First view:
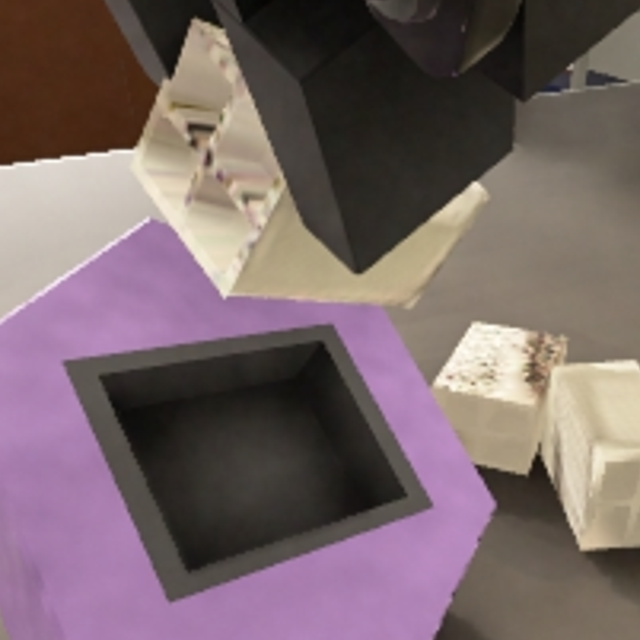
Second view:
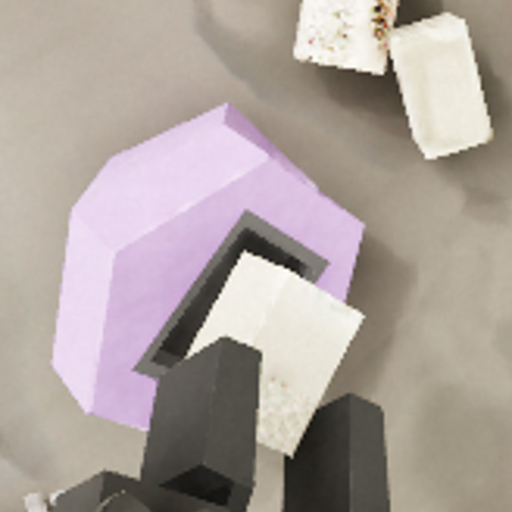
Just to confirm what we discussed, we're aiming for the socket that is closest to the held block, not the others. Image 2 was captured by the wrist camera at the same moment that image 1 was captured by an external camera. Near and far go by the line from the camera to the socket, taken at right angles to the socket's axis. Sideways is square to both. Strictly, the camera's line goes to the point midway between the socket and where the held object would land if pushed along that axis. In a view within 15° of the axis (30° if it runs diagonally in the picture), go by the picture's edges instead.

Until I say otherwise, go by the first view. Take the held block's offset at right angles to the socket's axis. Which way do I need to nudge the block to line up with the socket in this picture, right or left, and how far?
Right, 9.5 mm

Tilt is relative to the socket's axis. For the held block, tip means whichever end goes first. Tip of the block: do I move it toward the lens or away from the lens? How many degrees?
Away from the lens, 15°

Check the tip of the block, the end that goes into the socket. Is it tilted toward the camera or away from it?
Toward the camera

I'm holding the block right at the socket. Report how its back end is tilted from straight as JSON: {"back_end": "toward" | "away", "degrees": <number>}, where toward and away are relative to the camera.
{"back_end": "away", "degrees": 15}

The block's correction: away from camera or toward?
Toward the camera.
